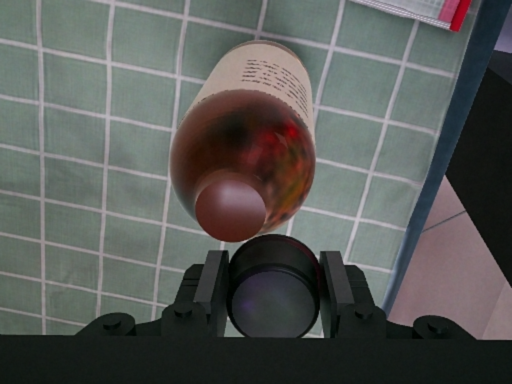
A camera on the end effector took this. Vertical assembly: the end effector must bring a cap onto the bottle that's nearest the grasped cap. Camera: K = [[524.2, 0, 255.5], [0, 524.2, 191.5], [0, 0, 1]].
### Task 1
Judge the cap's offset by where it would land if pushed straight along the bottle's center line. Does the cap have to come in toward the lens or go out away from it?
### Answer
in
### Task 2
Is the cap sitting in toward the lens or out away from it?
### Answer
out
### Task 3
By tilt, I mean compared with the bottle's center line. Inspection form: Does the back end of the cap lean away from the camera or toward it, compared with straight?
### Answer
The back end leans 7° toward the camera.
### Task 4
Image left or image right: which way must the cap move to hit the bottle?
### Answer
Image left
